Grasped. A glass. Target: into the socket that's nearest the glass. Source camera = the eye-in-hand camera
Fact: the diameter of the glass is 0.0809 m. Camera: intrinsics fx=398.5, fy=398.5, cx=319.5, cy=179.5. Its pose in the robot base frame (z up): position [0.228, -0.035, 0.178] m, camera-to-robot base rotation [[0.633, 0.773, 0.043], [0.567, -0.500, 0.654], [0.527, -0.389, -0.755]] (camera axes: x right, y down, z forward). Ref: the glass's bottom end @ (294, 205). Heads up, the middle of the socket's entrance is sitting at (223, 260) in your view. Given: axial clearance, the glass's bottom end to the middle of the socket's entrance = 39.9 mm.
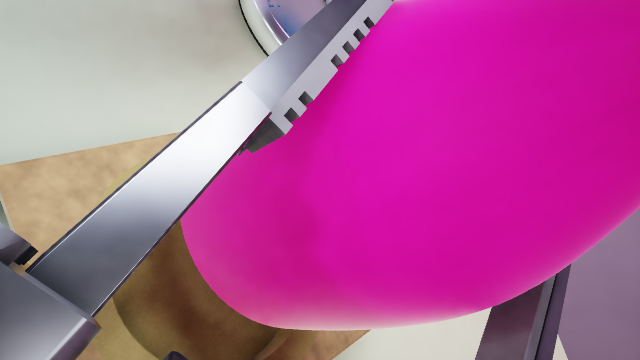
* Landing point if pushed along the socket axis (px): (249, 237)
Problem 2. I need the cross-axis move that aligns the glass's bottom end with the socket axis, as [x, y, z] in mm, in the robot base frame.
[0.0, -15.8, 0.0]
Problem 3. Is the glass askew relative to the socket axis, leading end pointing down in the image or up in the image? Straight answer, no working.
Up
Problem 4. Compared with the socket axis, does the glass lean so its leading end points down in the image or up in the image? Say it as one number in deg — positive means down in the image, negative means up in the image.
-7
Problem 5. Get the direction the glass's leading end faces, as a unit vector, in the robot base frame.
[-0.15, 0.04, -0.99]
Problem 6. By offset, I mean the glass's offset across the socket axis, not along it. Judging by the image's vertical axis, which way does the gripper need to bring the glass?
Down
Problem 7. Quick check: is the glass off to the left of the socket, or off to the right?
It's off to the right.
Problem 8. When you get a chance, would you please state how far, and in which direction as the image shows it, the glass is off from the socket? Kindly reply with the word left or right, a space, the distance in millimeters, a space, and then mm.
right 11 mm
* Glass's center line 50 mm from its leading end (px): (402, 165)
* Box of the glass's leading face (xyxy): [177, 97, 377, 327]
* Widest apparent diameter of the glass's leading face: 235 px
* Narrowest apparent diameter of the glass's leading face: 194 px
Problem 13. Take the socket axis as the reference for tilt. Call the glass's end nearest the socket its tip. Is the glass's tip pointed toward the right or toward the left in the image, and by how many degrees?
Toward the left, 5°
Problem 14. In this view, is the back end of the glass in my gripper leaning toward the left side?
No
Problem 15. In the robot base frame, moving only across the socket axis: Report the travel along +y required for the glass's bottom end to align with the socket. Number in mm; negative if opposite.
-16
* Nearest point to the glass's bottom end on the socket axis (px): (265, 231)
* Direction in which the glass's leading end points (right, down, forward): [-0.59, 0.25, 0.76]
